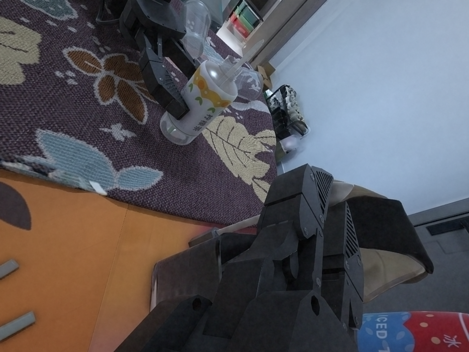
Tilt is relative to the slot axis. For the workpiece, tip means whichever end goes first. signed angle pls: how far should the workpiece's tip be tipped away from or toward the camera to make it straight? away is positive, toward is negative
+4°

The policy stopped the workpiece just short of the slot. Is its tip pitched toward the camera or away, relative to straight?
Its tip is pitched toward the camera.

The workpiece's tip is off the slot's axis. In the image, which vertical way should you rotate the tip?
Down
